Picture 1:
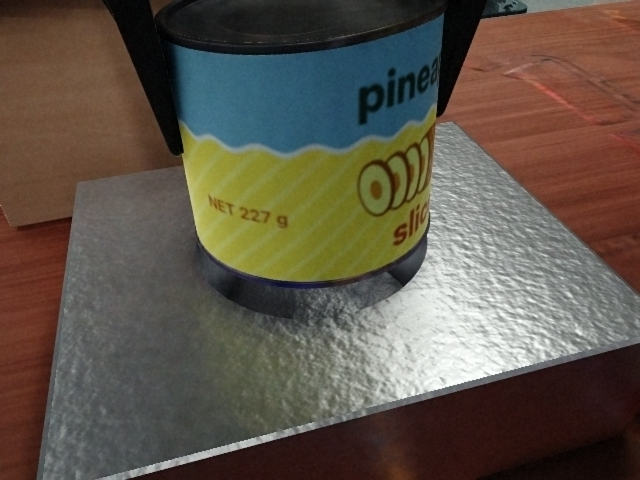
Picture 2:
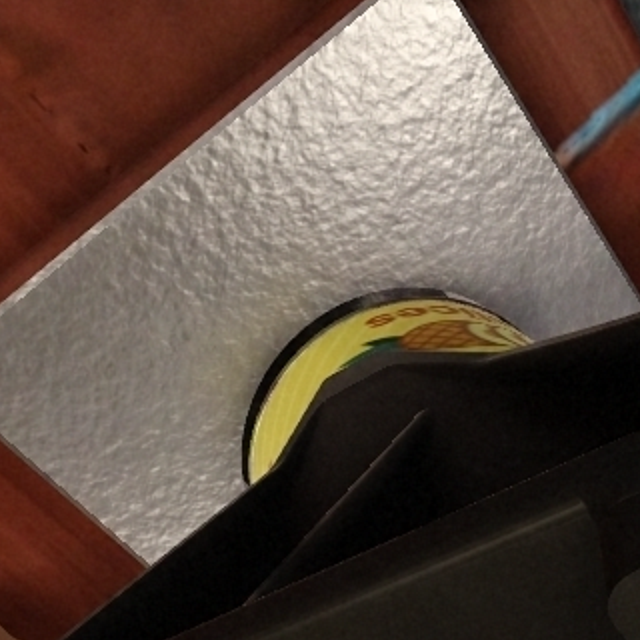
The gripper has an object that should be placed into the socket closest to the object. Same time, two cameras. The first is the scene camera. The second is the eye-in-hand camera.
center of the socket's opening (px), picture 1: [311, 234]
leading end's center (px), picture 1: [312, 215]
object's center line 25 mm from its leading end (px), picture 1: [307, 131]
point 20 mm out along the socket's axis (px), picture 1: [308, 174]
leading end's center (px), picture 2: [412, 454]
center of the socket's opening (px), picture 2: [401, 443]
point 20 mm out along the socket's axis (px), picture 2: [438, 481]
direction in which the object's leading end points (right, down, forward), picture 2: [-0.28, -0.32, 0.91]
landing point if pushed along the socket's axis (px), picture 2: [400, 442]
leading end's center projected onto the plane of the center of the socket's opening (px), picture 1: [313, 234]
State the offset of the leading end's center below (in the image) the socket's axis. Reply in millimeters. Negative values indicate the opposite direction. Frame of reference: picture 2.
-0.4
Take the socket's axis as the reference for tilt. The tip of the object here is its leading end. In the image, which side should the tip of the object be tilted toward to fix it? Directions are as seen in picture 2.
Left
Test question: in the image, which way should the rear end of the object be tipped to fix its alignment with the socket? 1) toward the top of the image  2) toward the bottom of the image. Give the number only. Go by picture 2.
1
